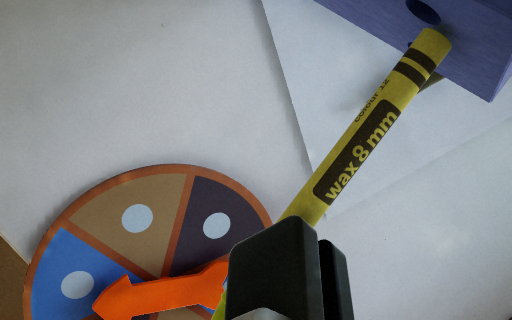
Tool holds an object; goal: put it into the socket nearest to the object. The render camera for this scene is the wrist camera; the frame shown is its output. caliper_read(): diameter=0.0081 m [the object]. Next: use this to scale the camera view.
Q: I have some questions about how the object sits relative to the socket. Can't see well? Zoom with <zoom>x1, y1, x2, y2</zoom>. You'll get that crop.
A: <zoom>312, 0, 512, 200</zoom>
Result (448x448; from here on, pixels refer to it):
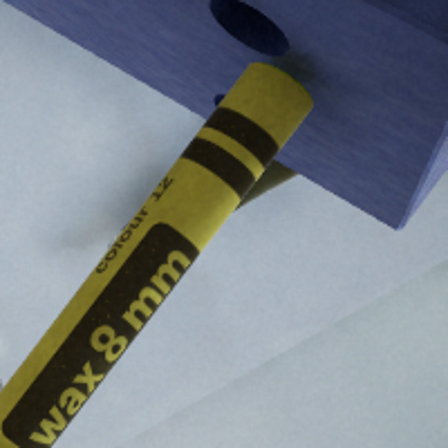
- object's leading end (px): (282, 83)
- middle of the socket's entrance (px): (249, 27)
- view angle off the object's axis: 72.5°
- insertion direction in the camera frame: [0.59, -0.81, -0.03]
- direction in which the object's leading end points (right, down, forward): [0.60, -0.80, -0.07]
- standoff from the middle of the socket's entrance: 2.2 mm
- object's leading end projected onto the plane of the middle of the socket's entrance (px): (294, 67)
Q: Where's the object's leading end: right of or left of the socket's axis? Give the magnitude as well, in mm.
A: right, 6.4 mm
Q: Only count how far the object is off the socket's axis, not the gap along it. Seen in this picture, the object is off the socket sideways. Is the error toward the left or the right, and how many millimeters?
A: Toward the right, 6.4 mm
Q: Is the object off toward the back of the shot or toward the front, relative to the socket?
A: Toward the back
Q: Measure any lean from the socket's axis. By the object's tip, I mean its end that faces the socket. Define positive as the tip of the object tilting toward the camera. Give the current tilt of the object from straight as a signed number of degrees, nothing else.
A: 2.1
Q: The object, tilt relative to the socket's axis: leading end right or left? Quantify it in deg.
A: right, 1.0°
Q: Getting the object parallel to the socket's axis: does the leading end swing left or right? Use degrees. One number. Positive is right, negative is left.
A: -1.0
